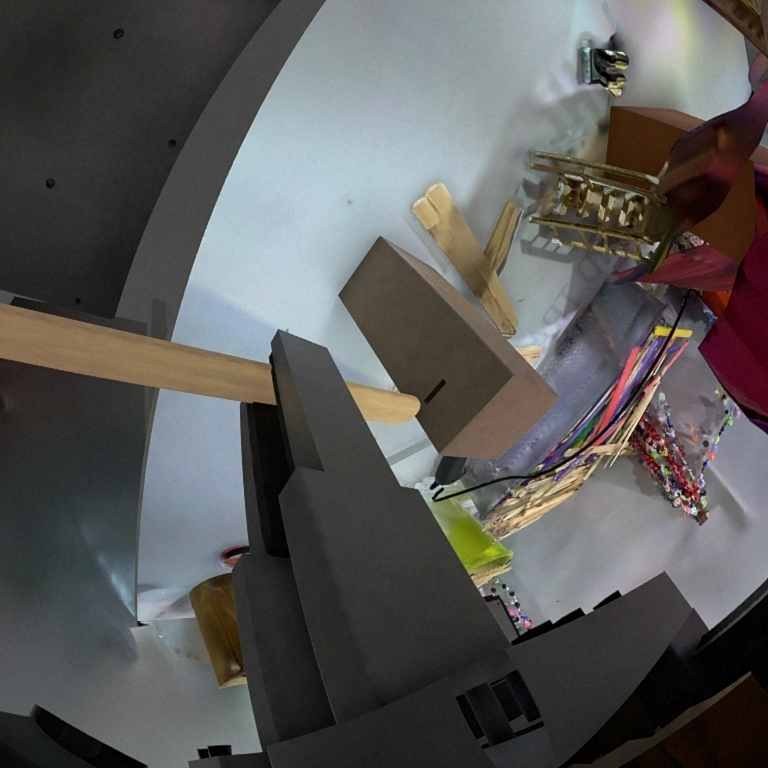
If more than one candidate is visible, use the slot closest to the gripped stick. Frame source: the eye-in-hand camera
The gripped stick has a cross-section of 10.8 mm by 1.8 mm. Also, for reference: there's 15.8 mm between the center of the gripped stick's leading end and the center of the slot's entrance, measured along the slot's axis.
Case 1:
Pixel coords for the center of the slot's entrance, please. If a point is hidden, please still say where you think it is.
[434, 392]
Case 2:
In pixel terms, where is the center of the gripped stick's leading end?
[415, 412]
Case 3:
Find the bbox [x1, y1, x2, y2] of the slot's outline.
[423, 378, 446, 405]
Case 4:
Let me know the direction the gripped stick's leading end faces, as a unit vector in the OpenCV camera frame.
[0.69, 0.16, 0.70]
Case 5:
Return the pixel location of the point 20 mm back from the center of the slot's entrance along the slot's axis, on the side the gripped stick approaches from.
[397, 381]
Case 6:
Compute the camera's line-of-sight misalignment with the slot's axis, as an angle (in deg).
39.5°
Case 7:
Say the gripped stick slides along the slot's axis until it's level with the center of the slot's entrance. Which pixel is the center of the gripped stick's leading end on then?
[444, 418]
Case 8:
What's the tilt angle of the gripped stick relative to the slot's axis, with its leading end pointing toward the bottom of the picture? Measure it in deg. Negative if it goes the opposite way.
-1.4
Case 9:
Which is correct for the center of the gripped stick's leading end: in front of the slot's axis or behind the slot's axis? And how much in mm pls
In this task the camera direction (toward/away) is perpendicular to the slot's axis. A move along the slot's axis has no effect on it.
in front, 7 mm
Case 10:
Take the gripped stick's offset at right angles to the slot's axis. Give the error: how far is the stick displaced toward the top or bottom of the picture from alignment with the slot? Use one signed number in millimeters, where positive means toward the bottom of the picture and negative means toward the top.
+8 mm
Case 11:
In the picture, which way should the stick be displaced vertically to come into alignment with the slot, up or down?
Up
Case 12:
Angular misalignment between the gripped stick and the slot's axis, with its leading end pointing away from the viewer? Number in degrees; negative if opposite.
1.6
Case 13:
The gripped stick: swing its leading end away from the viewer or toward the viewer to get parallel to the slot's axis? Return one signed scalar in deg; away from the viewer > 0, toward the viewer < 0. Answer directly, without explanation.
-1.6
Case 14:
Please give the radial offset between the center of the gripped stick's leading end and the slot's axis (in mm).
11 mm
